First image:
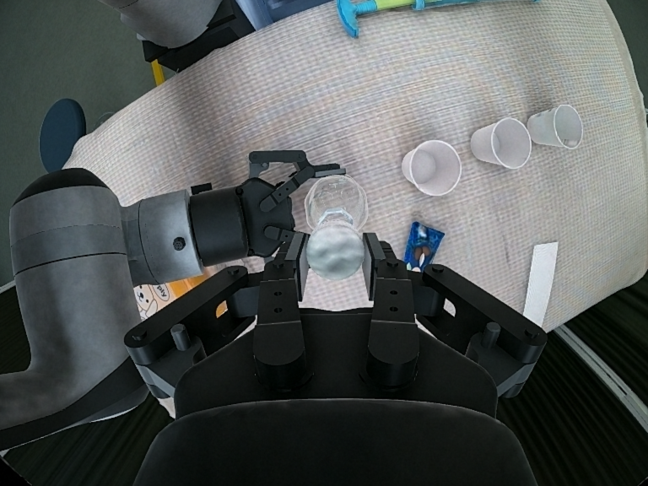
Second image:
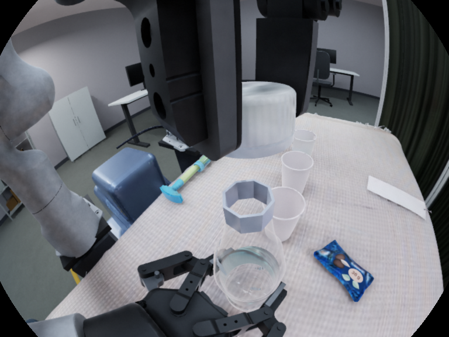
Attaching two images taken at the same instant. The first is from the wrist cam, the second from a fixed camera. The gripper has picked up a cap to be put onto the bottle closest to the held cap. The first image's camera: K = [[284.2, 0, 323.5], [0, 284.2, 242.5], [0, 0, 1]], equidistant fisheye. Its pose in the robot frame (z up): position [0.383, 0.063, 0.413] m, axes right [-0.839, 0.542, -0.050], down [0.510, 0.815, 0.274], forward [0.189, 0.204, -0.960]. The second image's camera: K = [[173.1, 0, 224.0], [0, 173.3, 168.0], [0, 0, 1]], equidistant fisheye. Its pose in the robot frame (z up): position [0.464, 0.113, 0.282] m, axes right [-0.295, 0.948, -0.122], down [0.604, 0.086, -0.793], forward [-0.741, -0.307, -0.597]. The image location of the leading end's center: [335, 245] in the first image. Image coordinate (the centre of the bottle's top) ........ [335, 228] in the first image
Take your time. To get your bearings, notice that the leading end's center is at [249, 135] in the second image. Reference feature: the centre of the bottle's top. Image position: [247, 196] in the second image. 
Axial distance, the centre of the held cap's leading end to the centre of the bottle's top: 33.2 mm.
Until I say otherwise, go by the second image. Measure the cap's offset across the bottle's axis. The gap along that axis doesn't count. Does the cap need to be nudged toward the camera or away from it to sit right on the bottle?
Away from it
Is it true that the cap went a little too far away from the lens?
No
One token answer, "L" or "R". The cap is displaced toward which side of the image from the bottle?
R
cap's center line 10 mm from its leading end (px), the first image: [335, 250]
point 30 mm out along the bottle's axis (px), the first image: [335, 239]
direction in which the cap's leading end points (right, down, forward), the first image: [0.04, -0.25, 0.97]
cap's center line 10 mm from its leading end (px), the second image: [247, 108]
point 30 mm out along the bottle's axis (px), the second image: [244, 140]
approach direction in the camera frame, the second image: [0.12, 0.79, 0.60]
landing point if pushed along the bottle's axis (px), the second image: [251, 199]
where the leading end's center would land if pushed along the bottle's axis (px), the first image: [335, 232]
